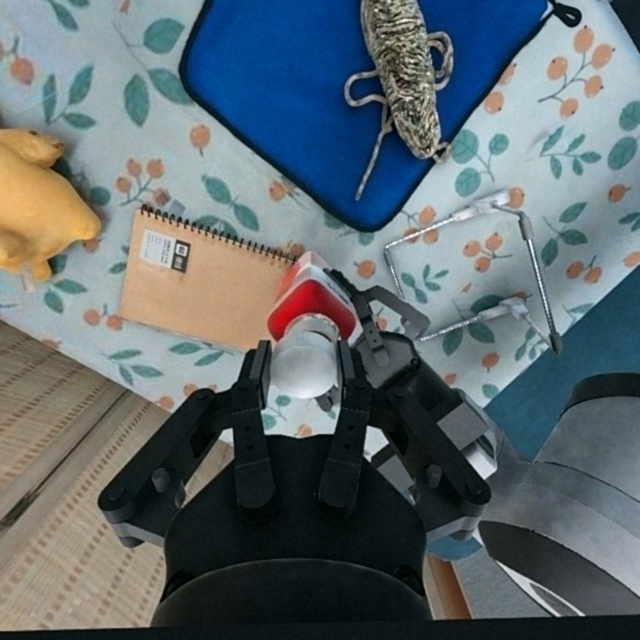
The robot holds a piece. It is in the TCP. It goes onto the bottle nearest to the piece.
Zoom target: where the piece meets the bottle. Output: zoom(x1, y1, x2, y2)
zoom(240, 290, 370, 420)
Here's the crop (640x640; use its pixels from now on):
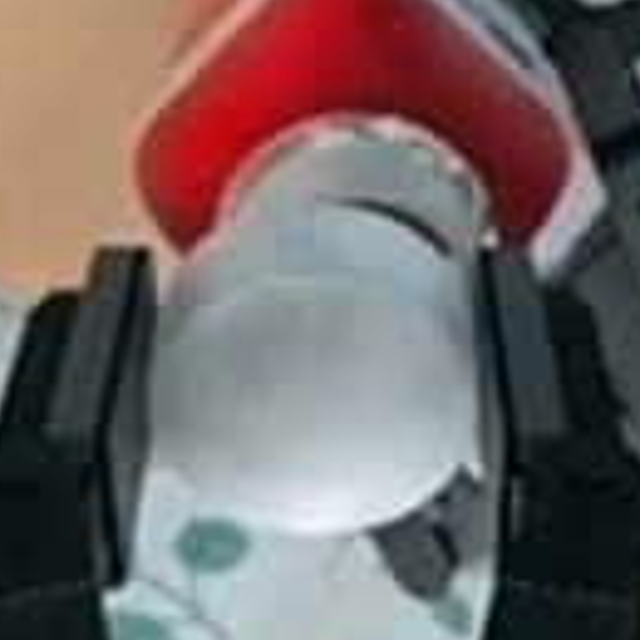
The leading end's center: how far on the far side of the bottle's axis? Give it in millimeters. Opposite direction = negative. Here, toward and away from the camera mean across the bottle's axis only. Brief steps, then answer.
Leading end at (316, 333), bottle at (355, 302)
Gap along the axis ≈ 7.5 mm
Pushed straight on, it lands at (316, 306)
Its miss has a component of 3.4 px farther from the camera
Scale that way ≈ 6.66 px/mm
Offset = 3.4 / 6.66 = 0.5 mm
So: 0.5
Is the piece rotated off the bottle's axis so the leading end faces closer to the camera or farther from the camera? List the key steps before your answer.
Leading end at (316, 333)
10 mm back along its center line: (314, 383)
If it were straight, that would be at (315, 371)
The difference has a component of 11.7 px farther from the camera
At about 7.07 px/mm, that's 11.7 / 7.07 = 1.7 mm
Its back end leans asin(1.7 / 10) = 10° that way, so its leading end points closer to the camera
So: closer
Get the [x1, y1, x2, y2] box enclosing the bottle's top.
[233, 190, 478, 408]
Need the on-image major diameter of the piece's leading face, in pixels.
316
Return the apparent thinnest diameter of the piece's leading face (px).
249
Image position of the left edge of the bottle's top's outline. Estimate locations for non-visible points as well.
(230, 303)
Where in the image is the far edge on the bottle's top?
(355, 410)
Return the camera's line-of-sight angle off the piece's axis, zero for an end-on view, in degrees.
38
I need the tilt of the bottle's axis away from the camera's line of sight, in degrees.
27
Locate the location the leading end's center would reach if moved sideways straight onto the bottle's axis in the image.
(356, 329)
